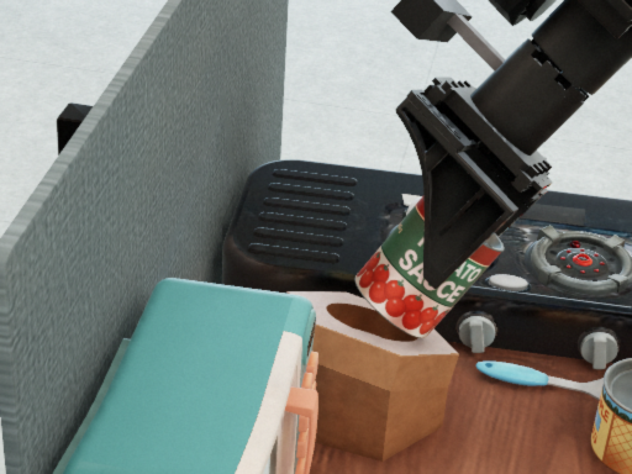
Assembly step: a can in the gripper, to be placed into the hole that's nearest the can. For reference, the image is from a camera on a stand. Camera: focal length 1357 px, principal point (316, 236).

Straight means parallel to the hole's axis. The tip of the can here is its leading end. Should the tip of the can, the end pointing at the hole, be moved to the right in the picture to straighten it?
Yes
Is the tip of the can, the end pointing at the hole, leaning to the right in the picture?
No
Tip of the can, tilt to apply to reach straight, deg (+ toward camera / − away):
4°
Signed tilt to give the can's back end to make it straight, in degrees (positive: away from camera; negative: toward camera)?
+4°
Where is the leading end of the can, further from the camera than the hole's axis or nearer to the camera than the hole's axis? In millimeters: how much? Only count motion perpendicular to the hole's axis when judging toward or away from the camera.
Can't tell exactly from this view: somewhere between 14.0 mm nearer and 0.0 mm. I'd look again from closer, or from another side.
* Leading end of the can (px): (390, 306)
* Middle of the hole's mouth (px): (372, 321)
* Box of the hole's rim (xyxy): [326, 303, 418, 341]
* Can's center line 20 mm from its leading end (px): (409, 285)
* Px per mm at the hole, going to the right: 1.4
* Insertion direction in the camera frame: [-0.30, 0.93, 0.21]
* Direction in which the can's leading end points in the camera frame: [-0.61, 0.74, 0.27]
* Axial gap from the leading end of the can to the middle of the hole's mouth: 15.4 mm
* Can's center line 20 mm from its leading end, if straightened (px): (399, 279)
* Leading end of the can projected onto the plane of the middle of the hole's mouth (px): (384, 326)
